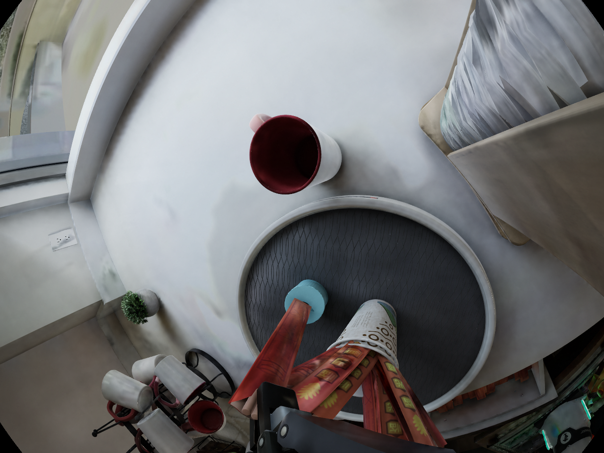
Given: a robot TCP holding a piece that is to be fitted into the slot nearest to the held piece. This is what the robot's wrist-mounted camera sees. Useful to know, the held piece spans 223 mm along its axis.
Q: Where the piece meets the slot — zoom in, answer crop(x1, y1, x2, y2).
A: crop(240, 250, 340, 350)
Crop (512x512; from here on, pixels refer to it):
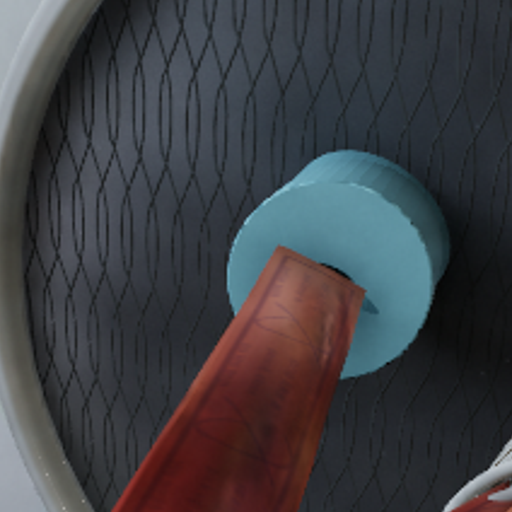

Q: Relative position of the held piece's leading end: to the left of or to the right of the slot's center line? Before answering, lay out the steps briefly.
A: Leading end at (322, 266), slot at (328, 282)
Gap along the axis ≈ 1.5 mm
Pushed straight in, it lands at (323, 265)
Its miss has a component of 5.2 px to the left
Scale that way ≈ 3.83 px/mm
Offset = 5.2 / 3.83 = 1.4 mm
Final answer: left

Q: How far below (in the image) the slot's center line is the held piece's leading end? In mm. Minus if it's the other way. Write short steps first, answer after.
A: Leading end at (322, 266), slot at (328, 282)
Gap along the axis ≈ 1.5 mm
Pushed straight in, it lands at (323, 265)
Its miss has a component of 16.7 px toward the top of the picture
Scale that way ≈ 3.72 px/mm
Offset = 16.7 / 3.72 = 4.5 mm
Final answer: -4.5

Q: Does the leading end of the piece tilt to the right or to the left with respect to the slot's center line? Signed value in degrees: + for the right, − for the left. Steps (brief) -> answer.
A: Leading end at (322, 266)
50 mm back along its center line: (296, 326)
If it were straight, that would be at (290, 309)
The difference has a component of 5.6 px to the right
At about 4.5 px/mm, that's 5.6 / 4.5 = 1.2 mm
Its rear end leans asin(1.2 / 50) = 1° that way, so its leading end points to the left
Final answer: -1

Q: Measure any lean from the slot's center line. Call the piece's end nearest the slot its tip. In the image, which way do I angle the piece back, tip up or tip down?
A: Tip down

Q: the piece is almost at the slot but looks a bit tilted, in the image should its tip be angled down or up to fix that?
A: its tip should be angled down.
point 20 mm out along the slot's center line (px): (317, 298)
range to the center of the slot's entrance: 33.4 cm
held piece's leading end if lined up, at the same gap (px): (328, 283)
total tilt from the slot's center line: 5 degrees
